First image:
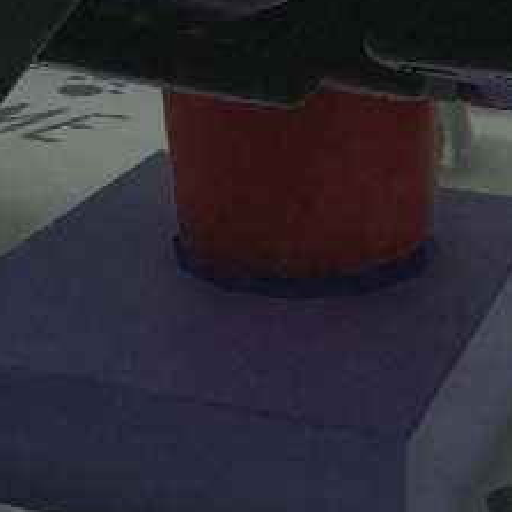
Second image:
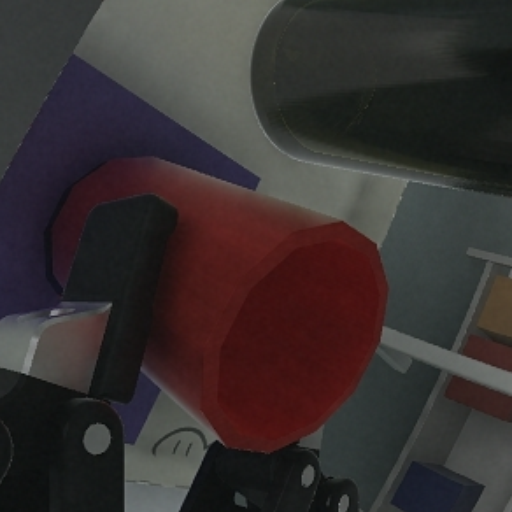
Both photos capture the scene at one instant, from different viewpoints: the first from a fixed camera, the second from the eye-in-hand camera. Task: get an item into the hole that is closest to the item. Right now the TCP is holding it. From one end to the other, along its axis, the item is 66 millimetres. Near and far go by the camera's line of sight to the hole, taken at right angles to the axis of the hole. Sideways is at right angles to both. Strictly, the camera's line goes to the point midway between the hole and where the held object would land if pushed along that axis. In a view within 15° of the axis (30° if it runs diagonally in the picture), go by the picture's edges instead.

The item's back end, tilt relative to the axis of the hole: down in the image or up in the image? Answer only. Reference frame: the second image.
Down
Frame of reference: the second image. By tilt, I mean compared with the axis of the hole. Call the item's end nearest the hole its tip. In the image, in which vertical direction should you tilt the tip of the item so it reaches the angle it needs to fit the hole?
Down
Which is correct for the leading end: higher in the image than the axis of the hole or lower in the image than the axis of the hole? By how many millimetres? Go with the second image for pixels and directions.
1.8 mm higher
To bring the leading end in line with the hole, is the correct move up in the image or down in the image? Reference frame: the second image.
Down
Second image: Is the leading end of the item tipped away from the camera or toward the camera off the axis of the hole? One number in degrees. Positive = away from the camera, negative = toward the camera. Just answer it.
1
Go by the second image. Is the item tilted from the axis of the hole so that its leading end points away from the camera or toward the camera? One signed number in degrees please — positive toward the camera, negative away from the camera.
-1
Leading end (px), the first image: (307, 219)
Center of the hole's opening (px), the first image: (306, 243)
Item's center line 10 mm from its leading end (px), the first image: (304, 165)
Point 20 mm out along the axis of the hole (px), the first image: (304, 131)
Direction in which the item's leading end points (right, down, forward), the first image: [-0.01, 0.85, 0.53]
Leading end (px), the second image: (130, 240)
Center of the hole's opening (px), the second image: (122, 243)
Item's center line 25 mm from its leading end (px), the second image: (181, 271)
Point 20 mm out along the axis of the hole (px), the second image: (163, 264)
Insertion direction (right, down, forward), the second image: [-0.61, -0.11, 0.79]
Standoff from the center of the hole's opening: 3.7 mm
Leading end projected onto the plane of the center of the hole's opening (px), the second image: (124, 236)
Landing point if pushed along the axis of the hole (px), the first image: (308, 239)
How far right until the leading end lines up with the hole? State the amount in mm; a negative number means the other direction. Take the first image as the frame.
-0.2
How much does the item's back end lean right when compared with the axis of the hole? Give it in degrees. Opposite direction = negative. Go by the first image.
-2
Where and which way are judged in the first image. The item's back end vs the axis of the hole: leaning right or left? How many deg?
2° left
